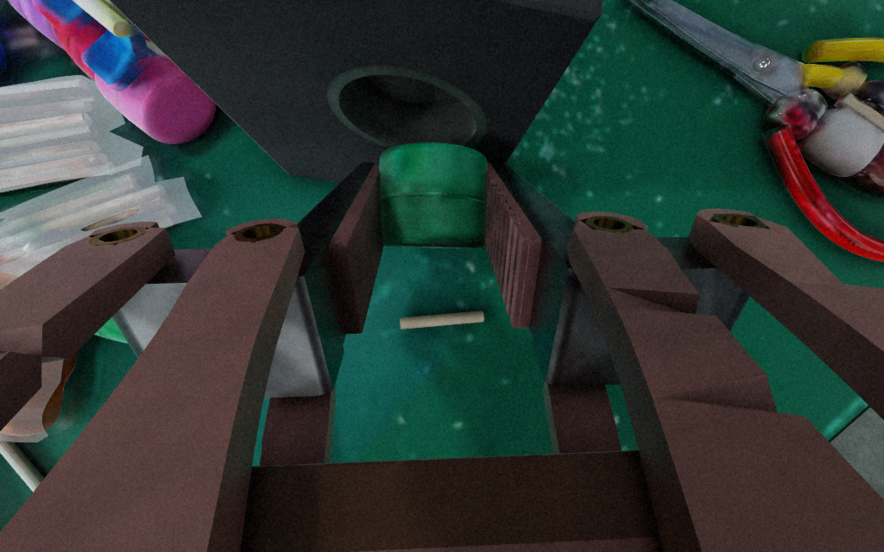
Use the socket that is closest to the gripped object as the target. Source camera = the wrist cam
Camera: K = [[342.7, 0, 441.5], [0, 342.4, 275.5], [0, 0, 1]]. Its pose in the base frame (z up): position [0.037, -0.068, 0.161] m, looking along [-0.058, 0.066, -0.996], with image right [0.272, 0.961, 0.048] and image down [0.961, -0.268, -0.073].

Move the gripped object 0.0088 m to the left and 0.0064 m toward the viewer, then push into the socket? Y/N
No. Swing the gripped object's tail end 8.2° to the left and 7.7° toward the viewer, pivoting on its leading end. Then make that move, and guide it straight in.

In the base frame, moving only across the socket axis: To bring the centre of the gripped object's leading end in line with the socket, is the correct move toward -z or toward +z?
+z

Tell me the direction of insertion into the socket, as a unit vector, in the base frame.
[-0.91, 0.41, 0.00]
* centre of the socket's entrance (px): (408, 120)
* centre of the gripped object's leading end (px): (433, 157)
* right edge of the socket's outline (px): (474, 134)
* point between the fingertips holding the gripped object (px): (432, 195)
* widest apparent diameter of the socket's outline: 141 px
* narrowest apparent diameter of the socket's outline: 70 px
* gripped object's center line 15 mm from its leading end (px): (432, 208)
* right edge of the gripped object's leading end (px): (486, 160)
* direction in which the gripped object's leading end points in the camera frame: [0.02, -1.00, -0.07]
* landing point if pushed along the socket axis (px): (437, 137)
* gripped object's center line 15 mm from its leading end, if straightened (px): (426, 206)
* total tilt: 11.3°
